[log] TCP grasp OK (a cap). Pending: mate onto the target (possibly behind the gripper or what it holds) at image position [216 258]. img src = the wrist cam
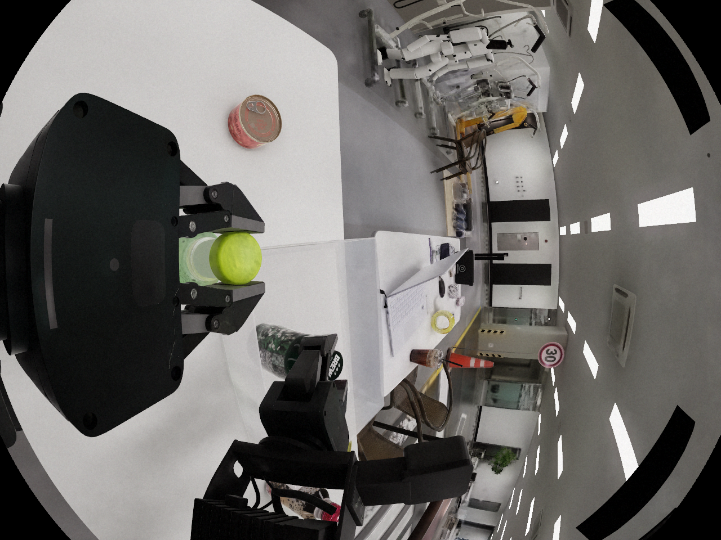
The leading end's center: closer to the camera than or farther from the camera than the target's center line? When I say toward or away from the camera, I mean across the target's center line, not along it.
closer

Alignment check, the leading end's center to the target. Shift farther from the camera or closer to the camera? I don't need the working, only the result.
farther

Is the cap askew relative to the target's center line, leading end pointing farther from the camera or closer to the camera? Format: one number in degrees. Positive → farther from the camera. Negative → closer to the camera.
2
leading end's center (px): x=232, y=258
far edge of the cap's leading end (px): x=253, y=257
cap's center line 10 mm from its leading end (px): x=240, y=257
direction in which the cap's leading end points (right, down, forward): [-0.82, -0.02, 0.57]
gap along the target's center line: 25 mm
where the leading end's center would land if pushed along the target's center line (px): x=213, y=259
